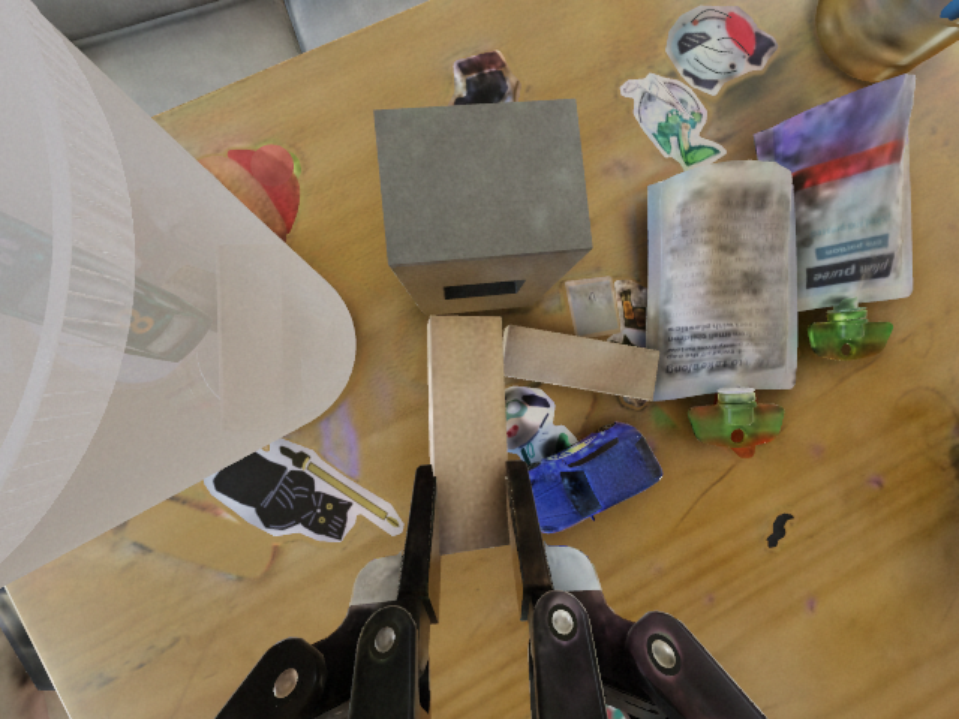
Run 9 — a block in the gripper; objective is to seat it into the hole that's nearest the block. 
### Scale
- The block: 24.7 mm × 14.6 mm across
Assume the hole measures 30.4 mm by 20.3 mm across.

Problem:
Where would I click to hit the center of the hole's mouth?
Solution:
[482, 290]

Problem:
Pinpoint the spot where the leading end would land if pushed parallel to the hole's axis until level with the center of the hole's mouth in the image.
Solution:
[459, 287]

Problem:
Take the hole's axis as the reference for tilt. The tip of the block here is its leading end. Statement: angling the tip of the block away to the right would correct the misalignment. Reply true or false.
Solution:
false

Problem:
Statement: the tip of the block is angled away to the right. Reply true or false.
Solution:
true

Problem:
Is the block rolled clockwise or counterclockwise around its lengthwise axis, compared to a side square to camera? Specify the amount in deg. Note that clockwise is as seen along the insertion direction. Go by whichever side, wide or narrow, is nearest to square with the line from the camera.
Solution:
Clockwise, 10°

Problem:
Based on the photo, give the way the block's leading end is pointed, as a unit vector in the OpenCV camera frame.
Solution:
[-0.04, -1.00, 0.09]

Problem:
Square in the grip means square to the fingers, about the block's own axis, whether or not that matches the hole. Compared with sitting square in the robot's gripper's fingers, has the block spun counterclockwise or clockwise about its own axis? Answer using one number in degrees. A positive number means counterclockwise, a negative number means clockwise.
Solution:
-12

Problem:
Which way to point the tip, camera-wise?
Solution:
Toward the camera.

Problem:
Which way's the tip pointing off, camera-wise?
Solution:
Away from the camera.

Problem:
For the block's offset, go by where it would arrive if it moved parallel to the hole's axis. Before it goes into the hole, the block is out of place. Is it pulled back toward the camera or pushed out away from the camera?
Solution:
Pulled back

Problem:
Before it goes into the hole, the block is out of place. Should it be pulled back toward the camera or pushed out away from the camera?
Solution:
Pushed out

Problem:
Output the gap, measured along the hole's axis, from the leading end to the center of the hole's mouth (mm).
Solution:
12.1 mm

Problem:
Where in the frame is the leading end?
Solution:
[463, 320]

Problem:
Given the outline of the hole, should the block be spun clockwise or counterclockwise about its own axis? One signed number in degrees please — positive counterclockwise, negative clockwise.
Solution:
10

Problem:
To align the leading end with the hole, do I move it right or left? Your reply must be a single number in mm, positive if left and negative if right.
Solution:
-8.3

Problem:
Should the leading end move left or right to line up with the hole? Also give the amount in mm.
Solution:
Right, 8.3 mm

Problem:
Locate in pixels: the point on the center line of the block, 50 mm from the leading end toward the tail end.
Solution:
[467, 463]
